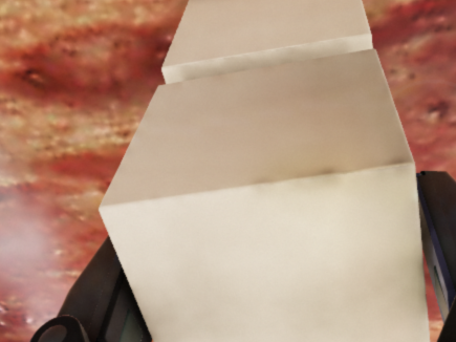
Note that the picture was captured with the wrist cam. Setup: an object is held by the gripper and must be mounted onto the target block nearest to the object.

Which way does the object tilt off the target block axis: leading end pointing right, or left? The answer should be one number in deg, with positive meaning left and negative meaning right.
-1
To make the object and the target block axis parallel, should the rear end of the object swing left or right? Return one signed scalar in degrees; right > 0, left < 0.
1
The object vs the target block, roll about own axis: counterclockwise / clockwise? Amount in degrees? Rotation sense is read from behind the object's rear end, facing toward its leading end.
1 degree counterclockwise
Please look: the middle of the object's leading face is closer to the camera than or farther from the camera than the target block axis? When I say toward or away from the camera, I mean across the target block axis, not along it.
Farther
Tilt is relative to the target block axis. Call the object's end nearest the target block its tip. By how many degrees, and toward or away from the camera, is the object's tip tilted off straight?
4 degrees, away from the camera.
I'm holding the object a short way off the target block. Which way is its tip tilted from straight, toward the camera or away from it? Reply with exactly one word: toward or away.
away
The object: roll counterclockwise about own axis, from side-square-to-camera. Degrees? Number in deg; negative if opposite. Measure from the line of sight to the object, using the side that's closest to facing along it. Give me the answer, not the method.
13
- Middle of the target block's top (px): (281, 142)
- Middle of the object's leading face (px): (283, 160)
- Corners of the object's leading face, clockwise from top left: (157, 84), (376, 46), (395, 227), (209, 250)
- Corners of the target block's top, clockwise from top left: (158, 67), (373, 32), (387, 207), (209, 228)
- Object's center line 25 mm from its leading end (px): (281, 209)
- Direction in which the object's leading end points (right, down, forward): [0.06, -0.52, 0.85]
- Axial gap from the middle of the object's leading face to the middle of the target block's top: 8 mm
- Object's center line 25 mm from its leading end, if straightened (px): (283, 214)
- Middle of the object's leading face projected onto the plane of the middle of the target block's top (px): (283, 145)
